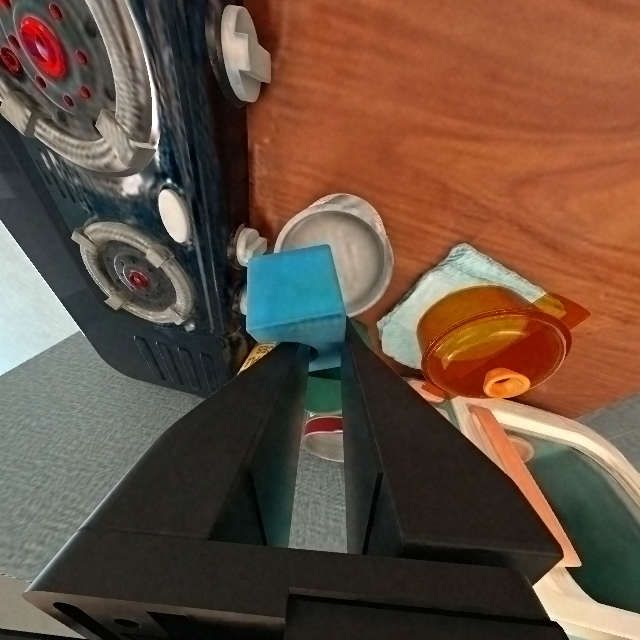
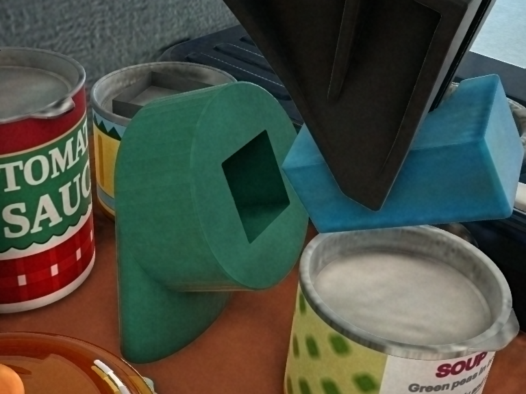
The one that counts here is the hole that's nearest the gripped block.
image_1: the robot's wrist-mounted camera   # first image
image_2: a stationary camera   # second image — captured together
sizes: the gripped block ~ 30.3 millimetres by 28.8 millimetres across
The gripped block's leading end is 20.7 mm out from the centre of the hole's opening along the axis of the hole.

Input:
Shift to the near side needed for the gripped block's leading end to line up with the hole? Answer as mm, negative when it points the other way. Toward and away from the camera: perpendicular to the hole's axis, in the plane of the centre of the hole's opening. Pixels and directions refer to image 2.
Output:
2

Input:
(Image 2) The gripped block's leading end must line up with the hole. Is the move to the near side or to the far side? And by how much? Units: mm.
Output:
2 mm to the near side

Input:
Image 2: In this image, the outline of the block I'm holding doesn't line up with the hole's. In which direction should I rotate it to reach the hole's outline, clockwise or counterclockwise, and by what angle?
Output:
Clockwise, 17°.

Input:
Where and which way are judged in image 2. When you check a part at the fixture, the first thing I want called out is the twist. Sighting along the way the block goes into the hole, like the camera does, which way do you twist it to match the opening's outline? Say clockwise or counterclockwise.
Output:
clockwise

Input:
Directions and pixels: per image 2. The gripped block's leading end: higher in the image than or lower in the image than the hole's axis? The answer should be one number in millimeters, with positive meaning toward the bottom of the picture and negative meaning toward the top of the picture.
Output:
-2

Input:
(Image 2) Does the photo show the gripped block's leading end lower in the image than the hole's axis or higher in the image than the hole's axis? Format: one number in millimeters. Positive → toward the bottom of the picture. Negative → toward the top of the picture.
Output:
-2

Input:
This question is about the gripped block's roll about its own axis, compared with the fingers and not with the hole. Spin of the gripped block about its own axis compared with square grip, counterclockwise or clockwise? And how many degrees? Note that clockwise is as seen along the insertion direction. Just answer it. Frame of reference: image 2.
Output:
11° counterclockwise

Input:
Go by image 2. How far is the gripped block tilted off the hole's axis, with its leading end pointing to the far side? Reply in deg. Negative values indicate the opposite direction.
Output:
1

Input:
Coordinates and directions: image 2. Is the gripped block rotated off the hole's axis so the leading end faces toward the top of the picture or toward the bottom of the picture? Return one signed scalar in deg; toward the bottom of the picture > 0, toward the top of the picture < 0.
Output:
1

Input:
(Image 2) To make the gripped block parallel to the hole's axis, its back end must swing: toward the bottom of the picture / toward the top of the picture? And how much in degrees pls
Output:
1° down
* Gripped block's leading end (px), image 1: (313, 346)
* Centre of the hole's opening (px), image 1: (322, 356)
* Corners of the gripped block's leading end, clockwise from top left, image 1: (287, 329), (334, 321), (343, 366), (291, 375)
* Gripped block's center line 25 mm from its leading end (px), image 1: (307, 329)
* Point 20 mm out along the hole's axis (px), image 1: (319, 345)
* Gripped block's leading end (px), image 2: (313, 171)
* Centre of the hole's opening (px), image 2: (258, 185)
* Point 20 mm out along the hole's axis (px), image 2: (308, 179)
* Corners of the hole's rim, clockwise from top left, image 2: (220, 163), (266, 128), (290, 203), (249, 244)
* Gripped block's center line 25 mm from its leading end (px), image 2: (383, 161)
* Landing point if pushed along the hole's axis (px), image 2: (261, 177)
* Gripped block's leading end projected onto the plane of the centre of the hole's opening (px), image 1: (317, 357)
